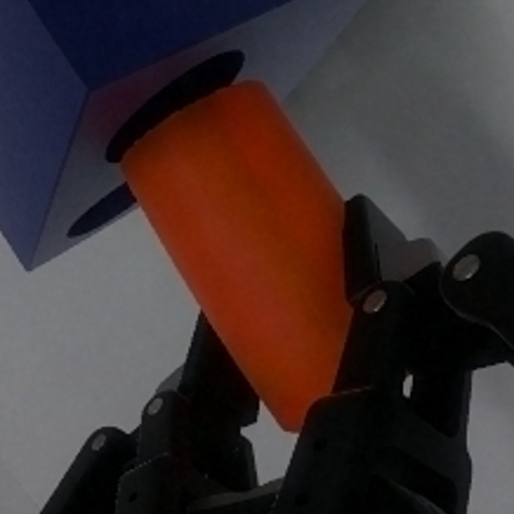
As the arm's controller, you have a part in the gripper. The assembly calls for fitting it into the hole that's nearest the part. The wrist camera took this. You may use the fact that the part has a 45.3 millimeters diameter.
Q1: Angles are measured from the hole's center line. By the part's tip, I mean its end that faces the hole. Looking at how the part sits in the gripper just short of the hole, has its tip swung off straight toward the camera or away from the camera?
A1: Its tip has swung 3° away from the camera.

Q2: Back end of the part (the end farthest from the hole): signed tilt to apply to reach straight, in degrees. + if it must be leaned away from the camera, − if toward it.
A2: 3°

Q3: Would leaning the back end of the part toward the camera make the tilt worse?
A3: Yes

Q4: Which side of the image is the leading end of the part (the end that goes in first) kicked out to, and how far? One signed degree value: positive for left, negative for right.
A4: -7°

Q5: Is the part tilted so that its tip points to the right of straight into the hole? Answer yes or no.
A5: yes
